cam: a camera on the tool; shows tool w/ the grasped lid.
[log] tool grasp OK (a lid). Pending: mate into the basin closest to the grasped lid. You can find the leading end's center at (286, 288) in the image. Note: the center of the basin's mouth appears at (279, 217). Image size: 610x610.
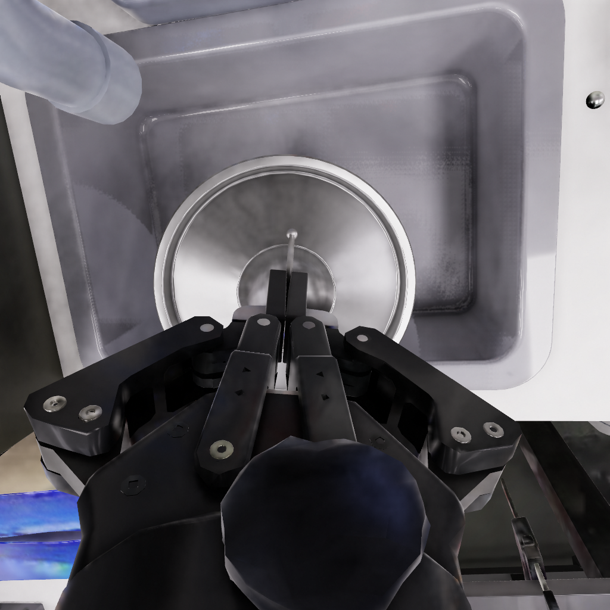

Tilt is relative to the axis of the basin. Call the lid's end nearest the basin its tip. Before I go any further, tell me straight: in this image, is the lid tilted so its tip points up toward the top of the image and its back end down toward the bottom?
Yes
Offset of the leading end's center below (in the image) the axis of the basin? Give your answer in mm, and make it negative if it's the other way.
+32.2
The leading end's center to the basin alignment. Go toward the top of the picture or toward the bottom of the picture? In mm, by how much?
up, 32.2 mm
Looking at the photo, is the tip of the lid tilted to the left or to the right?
To the left.
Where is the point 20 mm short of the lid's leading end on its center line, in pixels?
(286, 299)
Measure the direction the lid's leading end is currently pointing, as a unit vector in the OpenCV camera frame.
[-0.04, -0.29, 0.96]
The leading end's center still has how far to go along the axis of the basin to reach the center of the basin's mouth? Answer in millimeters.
Unclear when looking along the axis: roughly 6 to 30 mm. A look from the side would settle it.
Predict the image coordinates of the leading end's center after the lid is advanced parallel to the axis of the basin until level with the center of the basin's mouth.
(293, 281)
